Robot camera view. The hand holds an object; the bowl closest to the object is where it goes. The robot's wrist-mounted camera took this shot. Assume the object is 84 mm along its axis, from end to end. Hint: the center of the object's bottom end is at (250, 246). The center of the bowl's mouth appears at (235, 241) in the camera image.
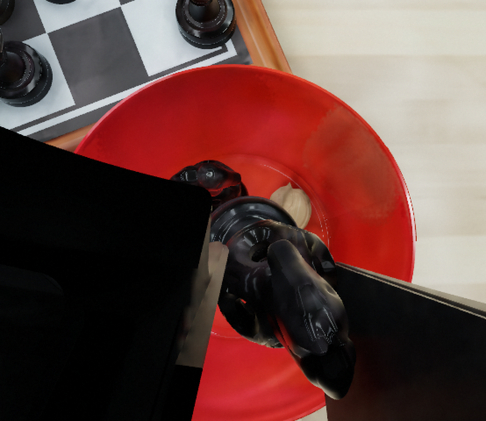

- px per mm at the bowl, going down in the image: 2.7
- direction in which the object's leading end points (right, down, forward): [-0.17, -0.08, 0.98]
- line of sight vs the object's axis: 11°
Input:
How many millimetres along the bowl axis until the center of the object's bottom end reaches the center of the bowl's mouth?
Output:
Hard to tell when looking along the axis: probably 24 to 42 mm. A side view would help.
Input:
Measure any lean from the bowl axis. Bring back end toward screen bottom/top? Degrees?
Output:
Toward screen top, 10°
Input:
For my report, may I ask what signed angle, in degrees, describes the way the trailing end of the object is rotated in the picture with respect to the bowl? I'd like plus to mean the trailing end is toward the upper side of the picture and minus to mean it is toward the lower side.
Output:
-10°
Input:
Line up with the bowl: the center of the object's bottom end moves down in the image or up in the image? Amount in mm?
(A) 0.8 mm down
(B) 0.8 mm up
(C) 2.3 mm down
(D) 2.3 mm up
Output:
D
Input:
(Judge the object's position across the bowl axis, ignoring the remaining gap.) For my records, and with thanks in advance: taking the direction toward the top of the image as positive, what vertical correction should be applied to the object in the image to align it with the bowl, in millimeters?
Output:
+2.3 mm
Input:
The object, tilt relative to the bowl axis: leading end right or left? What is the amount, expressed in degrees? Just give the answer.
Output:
left, 6°
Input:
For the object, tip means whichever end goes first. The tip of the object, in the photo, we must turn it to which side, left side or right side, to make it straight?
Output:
right
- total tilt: 12°
